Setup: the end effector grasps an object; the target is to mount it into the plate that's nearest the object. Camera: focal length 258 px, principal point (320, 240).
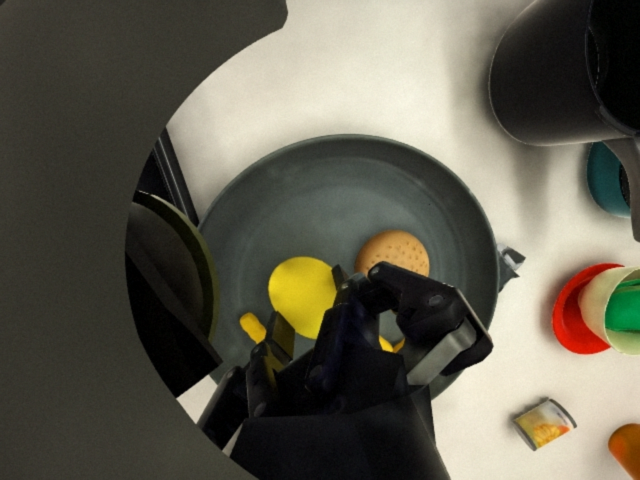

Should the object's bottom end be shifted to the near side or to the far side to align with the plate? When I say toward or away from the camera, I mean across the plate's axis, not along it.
Far side
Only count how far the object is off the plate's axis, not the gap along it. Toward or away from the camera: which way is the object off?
Toward the camera
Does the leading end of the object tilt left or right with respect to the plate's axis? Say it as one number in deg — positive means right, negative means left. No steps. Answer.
1
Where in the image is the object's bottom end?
(311, 298)
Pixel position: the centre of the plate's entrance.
(348, 304)
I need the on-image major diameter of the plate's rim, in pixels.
315
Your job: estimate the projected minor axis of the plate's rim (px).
287
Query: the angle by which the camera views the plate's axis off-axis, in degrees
29
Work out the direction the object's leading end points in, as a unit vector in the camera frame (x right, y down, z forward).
[-0.06, -0.21, 0.97]
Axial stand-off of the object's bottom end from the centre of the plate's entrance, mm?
7.9 mm
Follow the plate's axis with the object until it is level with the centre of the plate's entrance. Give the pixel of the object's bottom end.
(311, 293)
